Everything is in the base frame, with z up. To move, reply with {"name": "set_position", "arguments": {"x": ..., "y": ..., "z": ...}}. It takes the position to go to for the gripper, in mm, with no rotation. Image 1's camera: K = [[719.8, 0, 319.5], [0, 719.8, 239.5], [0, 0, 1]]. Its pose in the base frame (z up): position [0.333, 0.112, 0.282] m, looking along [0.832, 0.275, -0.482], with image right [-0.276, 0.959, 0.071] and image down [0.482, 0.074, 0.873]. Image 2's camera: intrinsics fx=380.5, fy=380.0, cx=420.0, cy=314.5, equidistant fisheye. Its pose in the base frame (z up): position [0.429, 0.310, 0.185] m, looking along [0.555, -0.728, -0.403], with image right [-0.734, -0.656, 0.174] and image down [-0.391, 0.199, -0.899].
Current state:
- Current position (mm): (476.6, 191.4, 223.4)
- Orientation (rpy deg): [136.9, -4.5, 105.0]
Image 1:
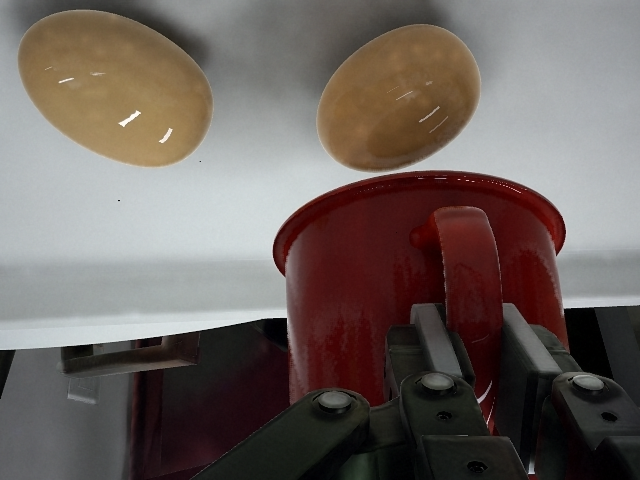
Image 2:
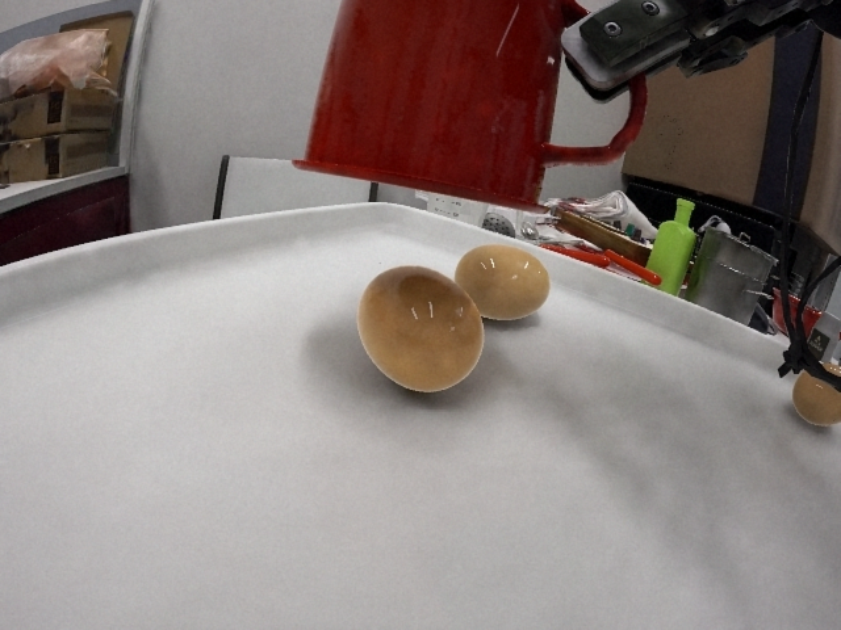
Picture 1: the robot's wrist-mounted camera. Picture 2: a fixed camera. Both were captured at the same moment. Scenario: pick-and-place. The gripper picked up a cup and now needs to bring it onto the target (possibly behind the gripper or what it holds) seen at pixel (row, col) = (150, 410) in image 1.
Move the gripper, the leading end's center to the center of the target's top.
{"name": "set_position", "arguments": {"x": 466.8, "y": 190.2, "z": 193.5}}
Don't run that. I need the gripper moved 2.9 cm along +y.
{"name": "set_position", "arguments": {"x": 476.6, "y": 220.4, "z": 223.4}}
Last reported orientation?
[136.9, -4.5, 105.0]
